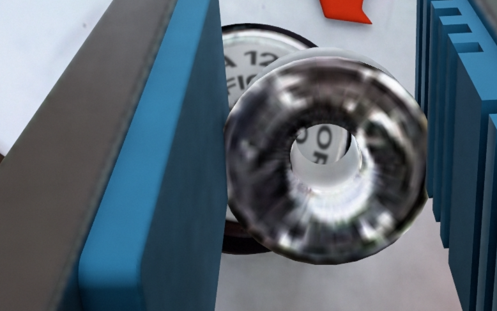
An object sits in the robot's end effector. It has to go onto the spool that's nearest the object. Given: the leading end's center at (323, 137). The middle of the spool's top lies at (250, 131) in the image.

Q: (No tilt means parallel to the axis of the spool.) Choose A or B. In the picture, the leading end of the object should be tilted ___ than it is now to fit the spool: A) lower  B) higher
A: A
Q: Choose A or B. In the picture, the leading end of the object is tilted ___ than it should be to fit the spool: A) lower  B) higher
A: B
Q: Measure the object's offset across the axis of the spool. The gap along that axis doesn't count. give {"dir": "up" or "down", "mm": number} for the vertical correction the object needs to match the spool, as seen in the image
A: {"dir": "up", "mm": 3.1}
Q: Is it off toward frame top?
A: No
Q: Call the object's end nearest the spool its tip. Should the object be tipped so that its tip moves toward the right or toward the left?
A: Its tip should move toward the left.
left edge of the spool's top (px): (144, 130)
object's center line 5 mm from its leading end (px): (324, 150)
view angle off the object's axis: 16°
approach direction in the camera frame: [-0.07, 0.15, 0.99]
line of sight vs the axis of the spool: 5°
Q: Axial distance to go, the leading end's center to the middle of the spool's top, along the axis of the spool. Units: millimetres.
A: Can't tell exactly when looking along the axis: roughly 24 to 37 mm. A side view would settle it.
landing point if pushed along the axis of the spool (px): (298, 152)
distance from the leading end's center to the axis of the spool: 7.9 mm
